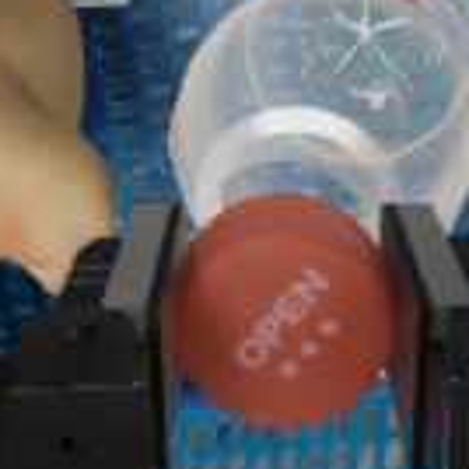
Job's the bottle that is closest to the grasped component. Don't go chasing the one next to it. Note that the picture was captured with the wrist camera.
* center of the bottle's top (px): (297, 209)
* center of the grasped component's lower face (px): (283, 290)
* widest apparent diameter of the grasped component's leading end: 208 px
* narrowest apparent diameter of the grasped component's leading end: 190 px
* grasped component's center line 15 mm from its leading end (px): (285, 336)
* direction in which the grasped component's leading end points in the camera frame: [-0.03, -0.20, 0.98]
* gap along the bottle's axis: 18 mm
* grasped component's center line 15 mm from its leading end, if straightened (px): (266, 338)
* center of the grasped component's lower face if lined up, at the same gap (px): (280, 254)
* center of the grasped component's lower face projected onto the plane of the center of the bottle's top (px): (300, 242)

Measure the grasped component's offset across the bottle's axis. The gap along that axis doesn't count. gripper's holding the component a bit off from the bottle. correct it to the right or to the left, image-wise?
to the left

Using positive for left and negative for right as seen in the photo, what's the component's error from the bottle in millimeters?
-2 mm

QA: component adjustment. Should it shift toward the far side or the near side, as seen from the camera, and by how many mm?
Near side, 5 mm

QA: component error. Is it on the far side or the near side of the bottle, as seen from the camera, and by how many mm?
Far side, 5 mm
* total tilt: 9°
